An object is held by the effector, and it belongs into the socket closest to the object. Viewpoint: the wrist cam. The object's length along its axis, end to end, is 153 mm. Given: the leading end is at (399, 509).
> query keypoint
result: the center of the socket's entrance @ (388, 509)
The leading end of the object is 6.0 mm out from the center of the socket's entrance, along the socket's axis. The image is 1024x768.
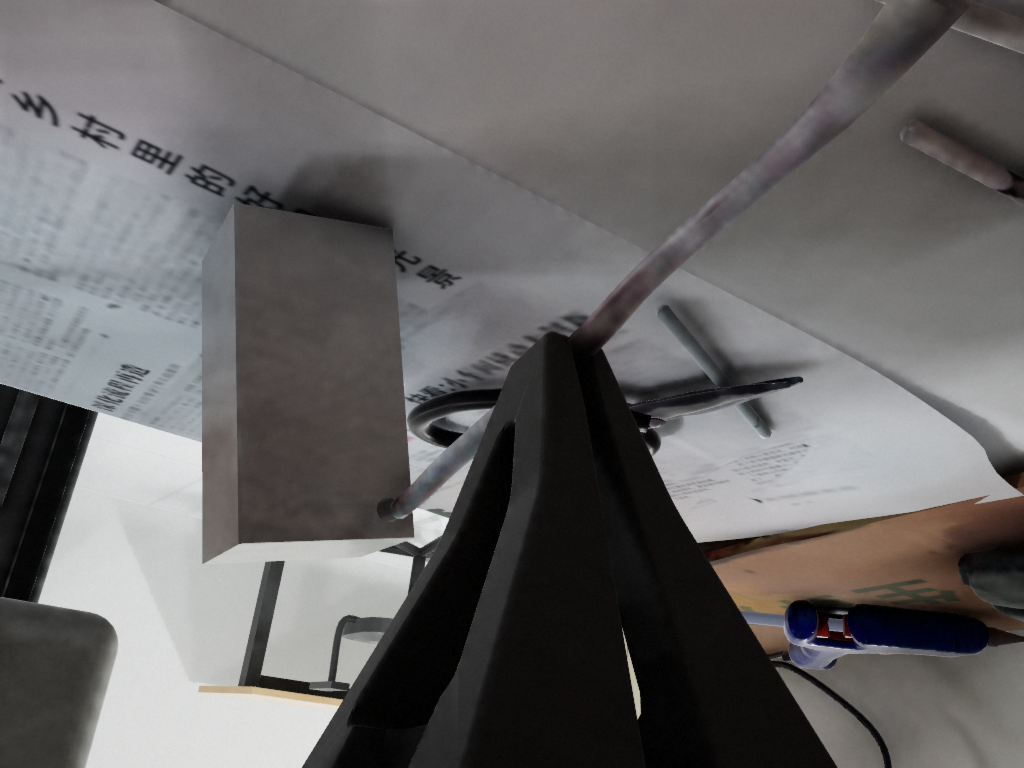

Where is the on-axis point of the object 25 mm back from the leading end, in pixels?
(439, 471)

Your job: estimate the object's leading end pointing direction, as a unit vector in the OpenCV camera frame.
[-0.44, 0.43, 0.79]

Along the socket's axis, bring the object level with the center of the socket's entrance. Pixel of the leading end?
(388, 513)

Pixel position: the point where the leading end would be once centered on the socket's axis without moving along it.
(398, 505)

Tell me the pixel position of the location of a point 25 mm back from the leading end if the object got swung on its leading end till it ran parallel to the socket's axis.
(447, 488)

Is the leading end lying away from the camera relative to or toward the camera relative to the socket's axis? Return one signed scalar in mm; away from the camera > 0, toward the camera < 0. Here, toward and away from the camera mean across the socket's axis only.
-0.3
